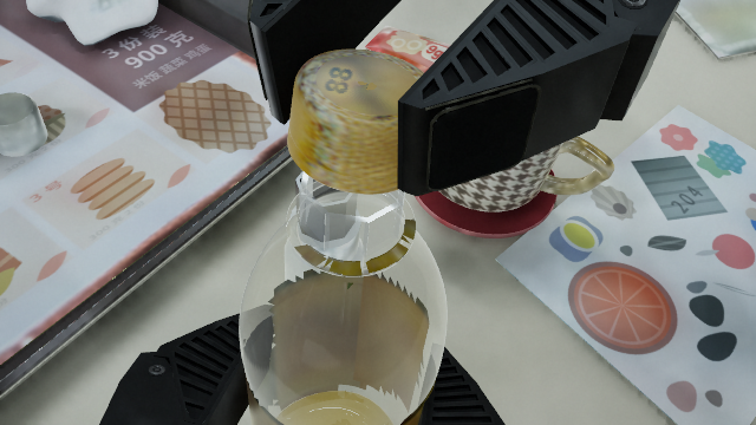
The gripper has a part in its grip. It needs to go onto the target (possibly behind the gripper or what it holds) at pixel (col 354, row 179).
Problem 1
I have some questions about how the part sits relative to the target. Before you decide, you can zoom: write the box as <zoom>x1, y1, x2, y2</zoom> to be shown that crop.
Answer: <zoom>220, 50, 460, 290</zoom>
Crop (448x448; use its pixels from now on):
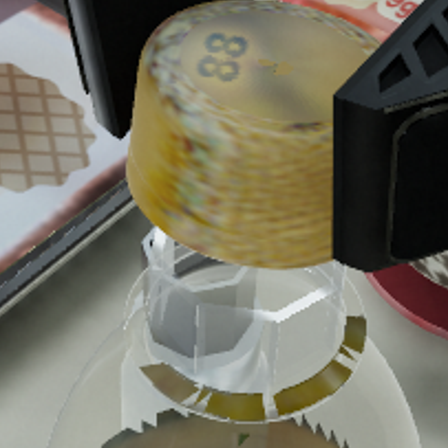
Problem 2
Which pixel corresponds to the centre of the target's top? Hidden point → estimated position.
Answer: [251, 242]
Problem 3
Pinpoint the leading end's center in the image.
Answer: [257, 184]
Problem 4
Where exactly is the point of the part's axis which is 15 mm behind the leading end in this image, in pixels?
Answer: [277, 77]
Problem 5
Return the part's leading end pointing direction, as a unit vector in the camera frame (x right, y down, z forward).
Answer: [-0.16, 0.73, 0.66]
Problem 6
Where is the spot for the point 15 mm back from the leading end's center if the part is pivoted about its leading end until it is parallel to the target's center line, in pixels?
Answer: [265, 87]
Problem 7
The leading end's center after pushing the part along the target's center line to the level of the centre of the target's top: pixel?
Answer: [253, 240]
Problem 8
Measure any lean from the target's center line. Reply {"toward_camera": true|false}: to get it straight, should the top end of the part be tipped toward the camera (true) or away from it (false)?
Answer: {"toward_camera": true}
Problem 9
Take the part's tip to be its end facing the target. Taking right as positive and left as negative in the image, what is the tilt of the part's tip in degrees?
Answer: -4.3°
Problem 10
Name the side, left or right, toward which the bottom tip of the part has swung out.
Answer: left
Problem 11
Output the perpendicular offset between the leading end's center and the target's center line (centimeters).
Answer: 0.04 cm
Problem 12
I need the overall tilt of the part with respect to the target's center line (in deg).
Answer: 9.0 degrees
